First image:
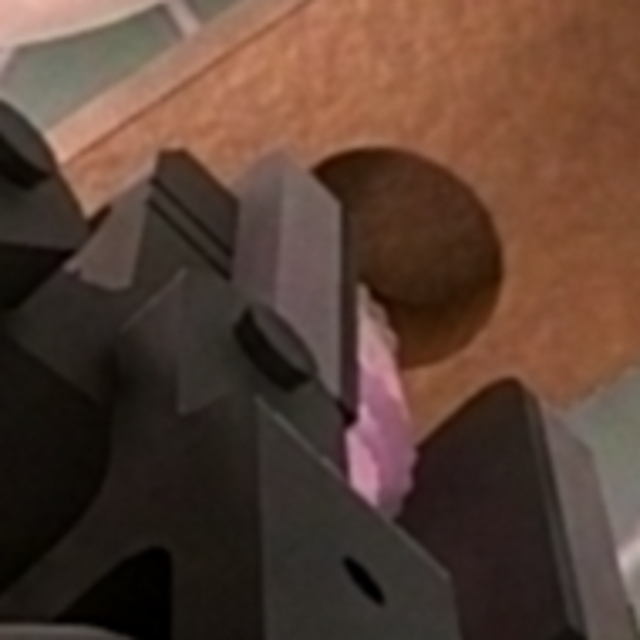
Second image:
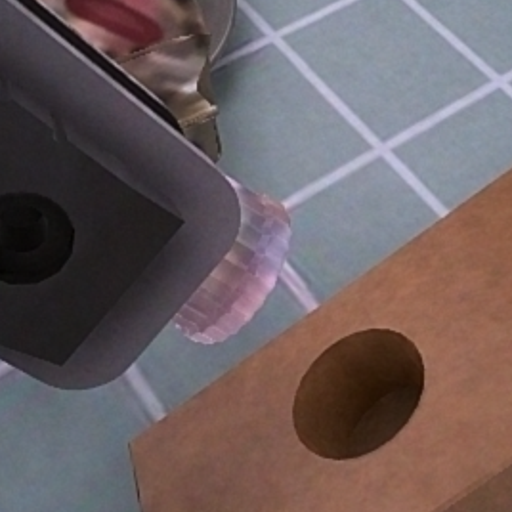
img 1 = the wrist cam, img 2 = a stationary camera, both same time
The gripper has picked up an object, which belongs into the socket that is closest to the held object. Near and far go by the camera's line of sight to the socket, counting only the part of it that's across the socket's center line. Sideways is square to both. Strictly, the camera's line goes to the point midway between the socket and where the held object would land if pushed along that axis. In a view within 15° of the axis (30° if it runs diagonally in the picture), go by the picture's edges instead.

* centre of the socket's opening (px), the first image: [385, 259]
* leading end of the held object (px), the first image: [280, 362]
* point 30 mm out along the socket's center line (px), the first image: [296, 408]
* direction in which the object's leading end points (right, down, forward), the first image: [0.00, -0.15, 0.99]
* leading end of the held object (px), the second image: [242, 273]
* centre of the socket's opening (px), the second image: [356, 391]
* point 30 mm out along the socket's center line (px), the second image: [218, 243]
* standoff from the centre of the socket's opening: 27.1 mm
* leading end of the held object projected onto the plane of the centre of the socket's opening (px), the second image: [365, 404]
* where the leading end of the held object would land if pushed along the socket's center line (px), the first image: [363, 232]
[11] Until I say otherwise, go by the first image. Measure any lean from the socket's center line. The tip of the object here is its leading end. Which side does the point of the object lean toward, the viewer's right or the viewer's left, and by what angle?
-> The viewer's left, 13.5°
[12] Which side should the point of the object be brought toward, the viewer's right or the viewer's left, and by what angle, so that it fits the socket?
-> The viewer's right, 13.5°
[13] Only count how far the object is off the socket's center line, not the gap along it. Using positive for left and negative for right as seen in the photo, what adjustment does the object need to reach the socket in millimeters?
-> -2.6 mm
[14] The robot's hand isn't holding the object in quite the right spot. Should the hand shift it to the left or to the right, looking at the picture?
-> It should shift it to the right.
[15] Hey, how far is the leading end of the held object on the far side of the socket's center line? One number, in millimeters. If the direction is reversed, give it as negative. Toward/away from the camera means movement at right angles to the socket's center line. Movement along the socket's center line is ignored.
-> -0.9
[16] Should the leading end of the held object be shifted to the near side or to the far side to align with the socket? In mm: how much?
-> far side, 0.9 mm
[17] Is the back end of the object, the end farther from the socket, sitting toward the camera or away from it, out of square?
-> Toward the camera
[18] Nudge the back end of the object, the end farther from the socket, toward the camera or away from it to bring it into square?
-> Away from it
